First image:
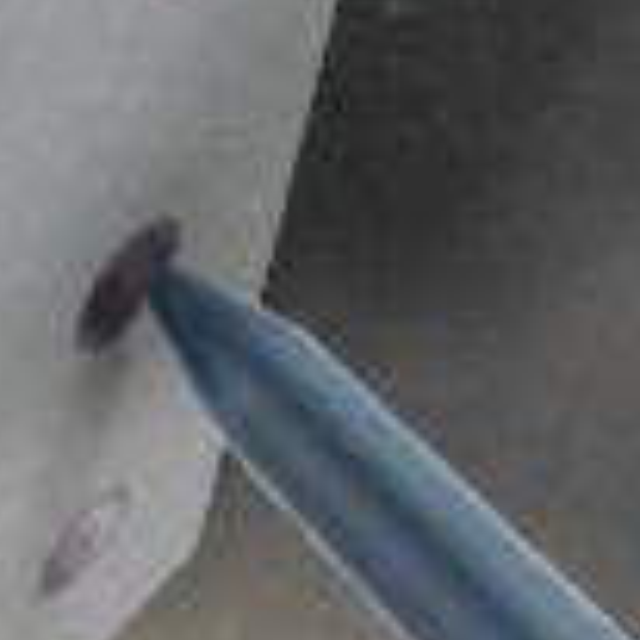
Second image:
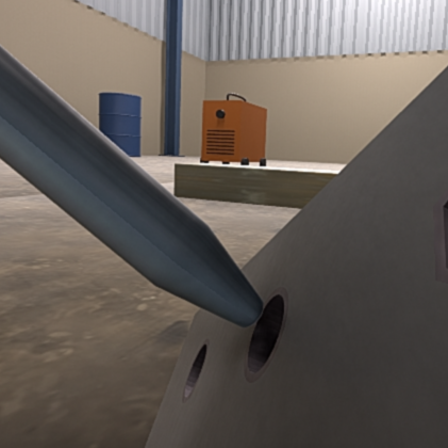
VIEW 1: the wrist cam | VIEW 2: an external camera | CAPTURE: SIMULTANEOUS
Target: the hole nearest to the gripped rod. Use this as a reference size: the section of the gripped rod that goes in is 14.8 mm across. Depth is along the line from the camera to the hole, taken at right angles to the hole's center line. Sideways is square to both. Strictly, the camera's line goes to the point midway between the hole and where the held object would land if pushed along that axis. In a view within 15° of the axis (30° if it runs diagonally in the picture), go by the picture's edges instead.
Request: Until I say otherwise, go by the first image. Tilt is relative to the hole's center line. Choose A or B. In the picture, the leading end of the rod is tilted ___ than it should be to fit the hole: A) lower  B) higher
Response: B
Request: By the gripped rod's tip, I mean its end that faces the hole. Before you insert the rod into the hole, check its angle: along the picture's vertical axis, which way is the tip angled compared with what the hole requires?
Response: Up
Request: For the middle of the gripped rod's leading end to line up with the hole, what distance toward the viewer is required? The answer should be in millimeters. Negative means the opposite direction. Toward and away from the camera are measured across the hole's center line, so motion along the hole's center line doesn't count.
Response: -4
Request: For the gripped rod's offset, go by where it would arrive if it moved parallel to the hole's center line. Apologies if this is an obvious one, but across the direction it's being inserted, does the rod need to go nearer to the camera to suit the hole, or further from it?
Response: further
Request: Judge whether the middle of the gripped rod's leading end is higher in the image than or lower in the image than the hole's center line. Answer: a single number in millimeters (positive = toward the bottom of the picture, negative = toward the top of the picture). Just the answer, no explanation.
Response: -3
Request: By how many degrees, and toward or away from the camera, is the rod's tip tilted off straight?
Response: 15 degrees, away from the camera.
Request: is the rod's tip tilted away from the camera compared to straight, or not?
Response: yes
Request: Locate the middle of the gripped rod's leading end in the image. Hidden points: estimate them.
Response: (159, 278)
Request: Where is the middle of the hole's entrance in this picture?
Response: (128, 285)
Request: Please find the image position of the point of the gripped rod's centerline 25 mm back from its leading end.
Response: (289, 411)
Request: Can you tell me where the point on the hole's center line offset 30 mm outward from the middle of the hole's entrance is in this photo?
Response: (320, 430)
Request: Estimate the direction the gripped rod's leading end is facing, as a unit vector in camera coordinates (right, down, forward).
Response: [-0.61, -0.46, 0.64]
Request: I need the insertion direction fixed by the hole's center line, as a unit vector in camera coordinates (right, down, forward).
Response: [-0.77, -0.48, 0.41]
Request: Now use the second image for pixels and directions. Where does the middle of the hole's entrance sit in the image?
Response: (265, 332)
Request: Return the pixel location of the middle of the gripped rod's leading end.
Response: (256, 317)
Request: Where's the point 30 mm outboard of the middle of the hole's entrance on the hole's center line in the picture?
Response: (129, 276)
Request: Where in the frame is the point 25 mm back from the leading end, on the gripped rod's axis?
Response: (158, 234)
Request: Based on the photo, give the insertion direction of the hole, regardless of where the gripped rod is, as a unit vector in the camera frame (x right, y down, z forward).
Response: [0.88, 0.43, 0.19]
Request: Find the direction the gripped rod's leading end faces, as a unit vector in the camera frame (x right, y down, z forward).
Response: [0.74, 0.67, 0.13]
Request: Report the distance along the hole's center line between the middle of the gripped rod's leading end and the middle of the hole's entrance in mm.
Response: 4 mm
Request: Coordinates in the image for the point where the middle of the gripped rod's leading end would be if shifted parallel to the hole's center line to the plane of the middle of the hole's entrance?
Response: (275, 325)
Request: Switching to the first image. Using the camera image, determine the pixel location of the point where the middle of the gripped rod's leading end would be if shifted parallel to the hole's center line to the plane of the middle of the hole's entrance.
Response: (131, 258)
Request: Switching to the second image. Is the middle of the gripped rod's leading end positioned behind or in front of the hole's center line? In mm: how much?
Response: In front, 5 mm
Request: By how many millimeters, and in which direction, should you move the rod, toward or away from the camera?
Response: 5 mm away from the camera
